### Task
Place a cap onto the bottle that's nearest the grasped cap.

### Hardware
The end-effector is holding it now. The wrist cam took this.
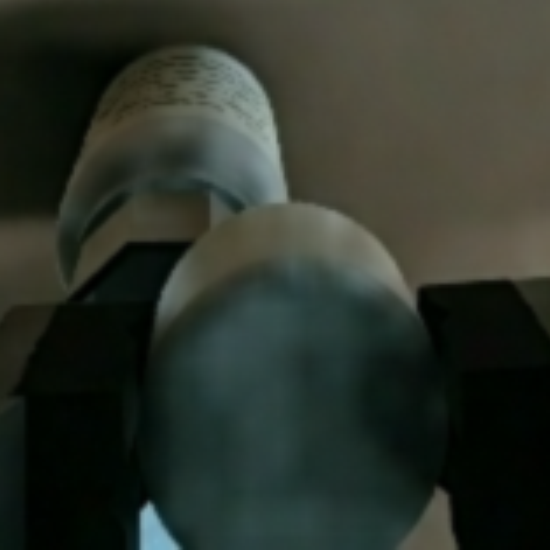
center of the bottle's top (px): [166, 335]
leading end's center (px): [285, 337]
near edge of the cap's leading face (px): [281, 200]
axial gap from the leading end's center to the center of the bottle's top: 3 mm
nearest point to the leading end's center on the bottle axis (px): [164, 355]
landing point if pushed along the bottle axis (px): [282, 318]
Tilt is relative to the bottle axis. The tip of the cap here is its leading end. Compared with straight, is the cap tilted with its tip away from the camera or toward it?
It's tilted with its tip away from the camera.
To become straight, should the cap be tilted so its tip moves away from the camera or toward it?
It should be tilted so its tip moves toward the camera.
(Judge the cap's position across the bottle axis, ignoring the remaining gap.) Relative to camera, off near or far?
Near
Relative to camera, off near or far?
Near
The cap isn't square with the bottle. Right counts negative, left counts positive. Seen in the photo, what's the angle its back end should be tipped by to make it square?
-1.7°
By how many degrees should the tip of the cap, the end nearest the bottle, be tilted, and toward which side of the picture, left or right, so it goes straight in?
1.7° to the left
